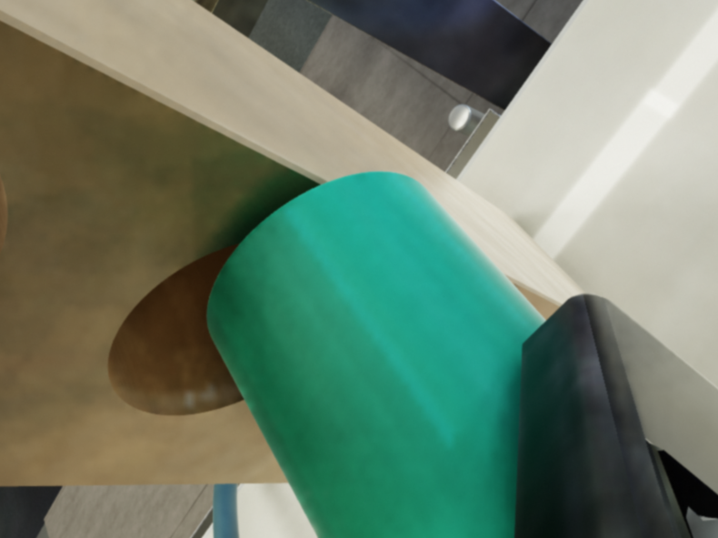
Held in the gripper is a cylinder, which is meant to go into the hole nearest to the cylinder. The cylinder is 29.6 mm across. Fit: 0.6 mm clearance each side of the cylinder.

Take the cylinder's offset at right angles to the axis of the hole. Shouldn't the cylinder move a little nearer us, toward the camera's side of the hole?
No

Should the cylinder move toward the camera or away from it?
away

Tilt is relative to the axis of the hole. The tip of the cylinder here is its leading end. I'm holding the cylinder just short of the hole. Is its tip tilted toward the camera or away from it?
Toward the camera.

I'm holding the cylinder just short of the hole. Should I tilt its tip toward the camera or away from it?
Away from the camera.

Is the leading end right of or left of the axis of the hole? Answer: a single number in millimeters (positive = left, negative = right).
-12.8

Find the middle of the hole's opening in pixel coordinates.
x=235, y=333

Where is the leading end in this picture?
x=324, y=270

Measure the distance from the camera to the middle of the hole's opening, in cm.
8.6 cm

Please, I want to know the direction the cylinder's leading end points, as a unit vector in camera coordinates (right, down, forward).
[-0.49, -0.67, 0.55]

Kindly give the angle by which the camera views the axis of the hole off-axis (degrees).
55 degrees

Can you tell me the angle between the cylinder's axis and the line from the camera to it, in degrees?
58 degrees

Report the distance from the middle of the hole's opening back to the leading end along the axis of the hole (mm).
2.9 mm

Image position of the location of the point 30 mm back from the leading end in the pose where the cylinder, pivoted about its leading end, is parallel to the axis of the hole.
x=479, y=497

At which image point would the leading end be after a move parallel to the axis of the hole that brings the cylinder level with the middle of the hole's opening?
x=313, y=254
